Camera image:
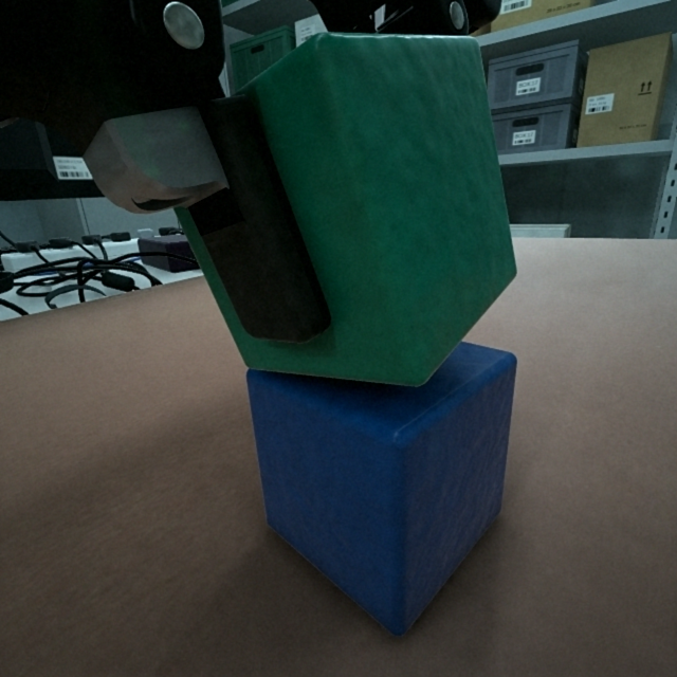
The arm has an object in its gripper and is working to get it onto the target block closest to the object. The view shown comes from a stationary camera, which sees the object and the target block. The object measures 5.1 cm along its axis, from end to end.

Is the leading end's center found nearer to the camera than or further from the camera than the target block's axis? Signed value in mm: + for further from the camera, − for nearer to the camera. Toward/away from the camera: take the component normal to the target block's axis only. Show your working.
Leading end at [381, 325], target block at [381, 359]
Gap along the axis ≈ 9.1 mm
Pushed straight on, it lands at [382, 360]
Its miss has a component of 0.9 px nearer to the camera
Scale that way ≈ 1.58 px/mm
Offset = 0.9 / 1.58 = 0.6 mm
Answer: -0.6
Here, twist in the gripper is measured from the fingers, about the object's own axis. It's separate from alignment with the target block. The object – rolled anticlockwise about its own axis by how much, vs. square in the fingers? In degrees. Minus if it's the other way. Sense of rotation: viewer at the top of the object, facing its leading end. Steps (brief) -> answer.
Across its leading end, its midline runs from [311, 326] to [481, 323]
Square in the fingers, that would run from [317, 322] to [475, 330]
So it's rolled about 6° anticlockwise
Answer: 6
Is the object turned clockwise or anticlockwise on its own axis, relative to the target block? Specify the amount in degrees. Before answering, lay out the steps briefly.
Across its leading end, its midline runs from [311, 326] to [481, 323]
Matched to the target block, that would run from [316, 322] to [477, 328]
So it's rolled about 5° anticlockwise
Answer: 5° anticlockwise
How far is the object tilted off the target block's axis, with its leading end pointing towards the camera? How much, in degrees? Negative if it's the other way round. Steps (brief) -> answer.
If it were straight, the object would be seen about 72° from end-on
It's seen about 69° from end-on
Its top leans 72 - 69 = 3° nearer to the camera, so its leading end points further from the camera
Answer: -3
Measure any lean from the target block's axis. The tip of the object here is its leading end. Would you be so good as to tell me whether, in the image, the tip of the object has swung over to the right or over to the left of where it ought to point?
It has swung 15° over to the right.
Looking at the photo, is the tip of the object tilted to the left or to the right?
To the right.
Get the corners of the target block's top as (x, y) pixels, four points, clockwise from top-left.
[242, 366], [371, 318], [519, 351], [399, 439]
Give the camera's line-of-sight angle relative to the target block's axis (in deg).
67
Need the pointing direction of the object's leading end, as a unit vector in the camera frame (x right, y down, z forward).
[0.31, 0.88, 0.35]
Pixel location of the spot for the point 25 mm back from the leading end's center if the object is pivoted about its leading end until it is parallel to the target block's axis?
[379, 216]
